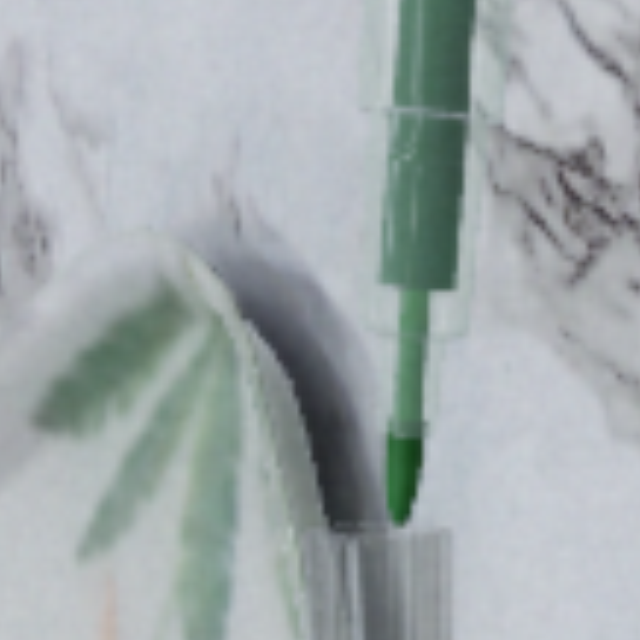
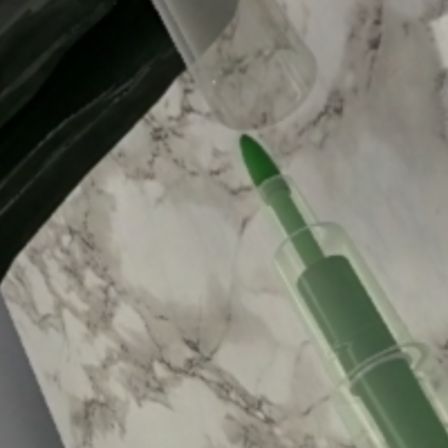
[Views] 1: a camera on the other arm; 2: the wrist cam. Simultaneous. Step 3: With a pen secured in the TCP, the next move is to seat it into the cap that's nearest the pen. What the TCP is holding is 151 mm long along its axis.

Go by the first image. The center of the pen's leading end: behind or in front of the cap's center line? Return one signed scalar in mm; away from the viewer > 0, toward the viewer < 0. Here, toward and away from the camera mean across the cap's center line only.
-4.9

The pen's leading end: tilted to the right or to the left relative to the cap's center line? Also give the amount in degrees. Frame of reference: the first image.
5° left

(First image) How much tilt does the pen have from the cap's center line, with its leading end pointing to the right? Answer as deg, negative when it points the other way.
-5
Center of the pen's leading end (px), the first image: (399, 527)
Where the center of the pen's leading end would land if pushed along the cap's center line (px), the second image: (239, 129)
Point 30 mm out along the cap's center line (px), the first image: (371, 87)
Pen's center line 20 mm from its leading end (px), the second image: (343, 309)
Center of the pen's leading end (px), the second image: (242, 134)
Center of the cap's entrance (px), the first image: (379, 531)

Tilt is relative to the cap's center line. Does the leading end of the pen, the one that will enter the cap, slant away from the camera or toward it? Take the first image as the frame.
away

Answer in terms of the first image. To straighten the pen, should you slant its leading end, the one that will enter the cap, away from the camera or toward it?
toward
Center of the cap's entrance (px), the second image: (264, 87)
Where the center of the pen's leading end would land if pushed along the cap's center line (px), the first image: (399, 537)
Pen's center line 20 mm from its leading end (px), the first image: (421, 225)
